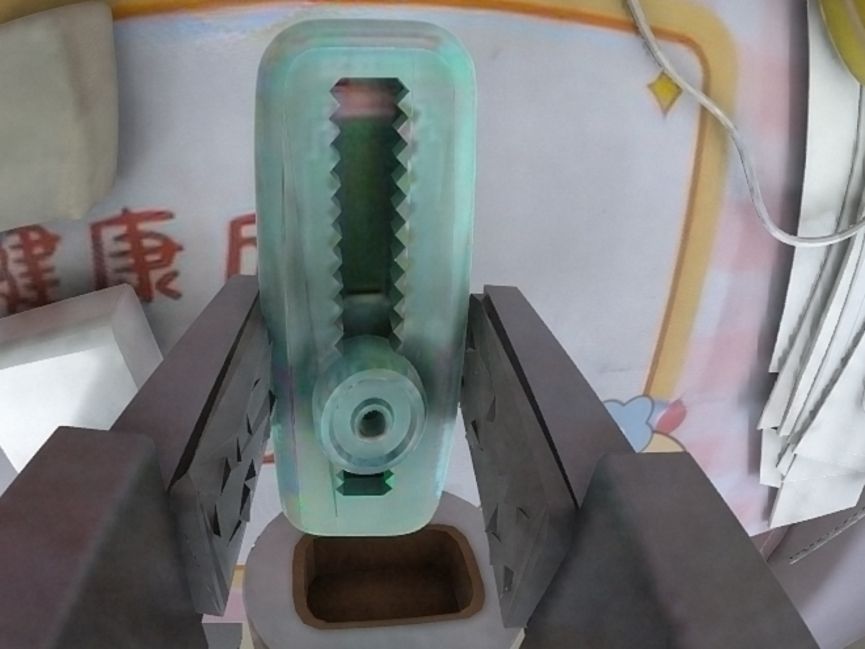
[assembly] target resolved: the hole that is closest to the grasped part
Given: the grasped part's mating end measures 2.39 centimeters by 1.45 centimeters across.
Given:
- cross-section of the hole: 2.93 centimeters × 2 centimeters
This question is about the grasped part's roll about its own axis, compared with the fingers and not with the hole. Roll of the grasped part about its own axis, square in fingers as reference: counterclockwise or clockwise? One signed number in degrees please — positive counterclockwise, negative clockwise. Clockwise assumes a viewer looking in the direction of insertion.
4.6
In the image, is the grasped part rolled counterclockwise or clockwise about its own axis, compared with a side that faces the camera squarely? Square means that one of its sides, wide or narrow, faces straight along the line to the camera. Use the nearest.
counterclockwise
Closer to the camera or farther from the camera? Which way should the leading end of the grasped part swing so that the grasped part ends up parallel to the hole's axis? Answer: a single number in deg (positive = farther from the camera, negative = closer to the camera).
-0.8
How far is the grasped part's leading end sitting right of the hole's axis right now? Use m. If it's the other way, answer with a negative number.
-0.0050
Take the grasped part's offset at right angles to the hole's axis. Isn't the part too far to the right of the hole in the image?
No
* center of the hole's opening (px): (386, 573)
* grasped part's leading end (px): (360, 516)
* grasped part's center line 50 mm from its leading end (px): (365, 195)
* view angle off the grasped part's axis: 43.2°
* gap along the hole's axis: 0.0149 m
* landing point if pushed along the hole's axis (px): (358, 573)
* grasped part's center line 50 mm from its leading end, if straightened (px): (367, 194)
